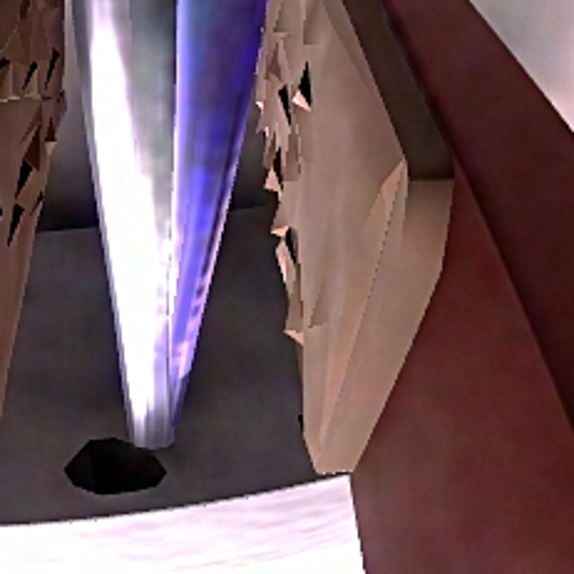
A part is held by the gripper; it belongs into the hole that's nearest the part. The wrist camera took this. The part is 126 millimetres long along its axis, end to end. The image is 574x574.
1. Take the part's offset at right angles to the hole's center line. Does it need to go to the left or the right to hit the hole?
left
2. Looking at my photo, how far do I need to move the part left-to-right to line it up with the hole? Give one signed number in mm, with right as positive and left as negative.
-5.0 mm
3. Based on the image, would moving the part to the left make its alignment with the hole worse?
No
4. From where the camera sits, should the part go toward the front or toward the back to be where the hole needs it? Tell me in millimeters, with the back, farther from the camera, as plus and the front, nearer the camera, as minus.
-3.9 mm
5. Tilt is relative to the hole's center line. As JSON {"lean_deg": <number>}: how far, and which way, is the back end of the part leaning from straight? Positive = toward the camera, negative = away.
{"lean_deg": -4}
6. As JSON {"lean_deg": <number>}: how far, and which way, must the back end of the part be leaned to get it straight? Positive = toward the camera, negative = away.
{"lean_deg": 4}
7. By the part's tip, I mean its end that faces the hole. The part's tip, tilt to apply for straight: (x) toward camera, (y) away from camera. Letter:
y
